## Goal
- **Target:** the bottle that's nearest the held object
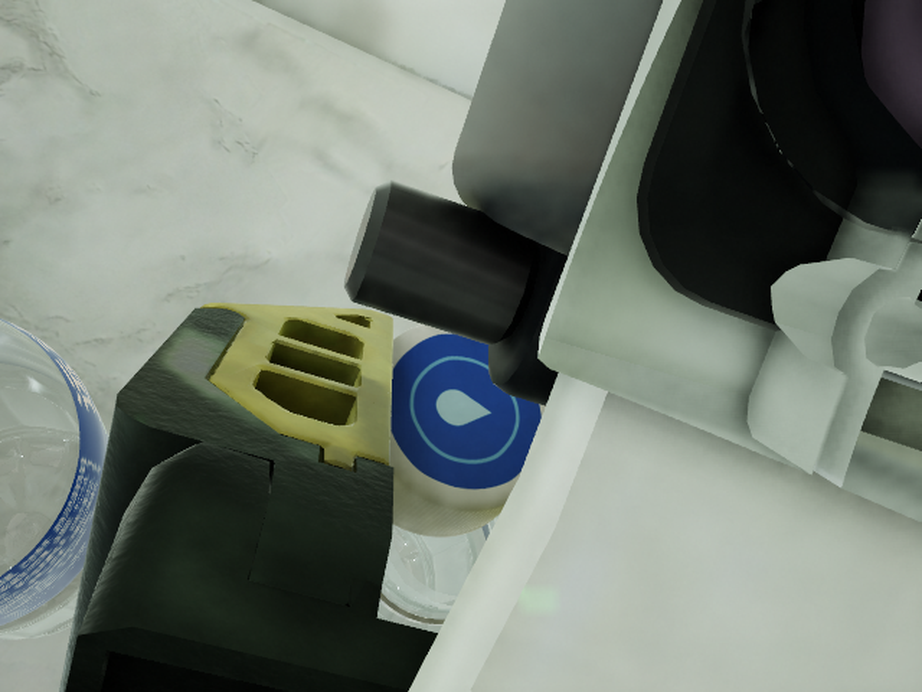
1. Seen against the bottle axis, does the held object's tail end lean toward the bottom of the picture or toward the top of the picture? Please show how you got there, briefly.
Leading end at (433, 443)
10 mm back along its center line: (453, 421)
If it were straight, that would be at (448, 428)
The difference has a component of 8.0 px toward the top of the picture
At about 6.41 px/mm, that's 8.0 / 6.41 = 1.2 mm
Its tail end leans asin(1.2 / 10) = 7° that way, so its leading end points toward the bottom of the picture
Answer: up
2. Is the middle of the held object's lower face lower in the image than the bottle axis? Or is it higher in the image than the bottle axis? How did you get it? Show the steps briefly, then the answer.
Leading end at (433, 443), bottle at (460, 523)
Gap along the axis ≈ 3.6 mm
Pushed straight on, it lands at (428, 447)
Its miss has a component of 74.4 px toward the top of the picture
Scale that way ≈ 6.08 px/mm
Offset = 74.4 / 6.08 = 12.2 mm
Answer: higher
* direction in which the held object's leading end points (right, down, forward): [-0.34, 0.42, 0.84]
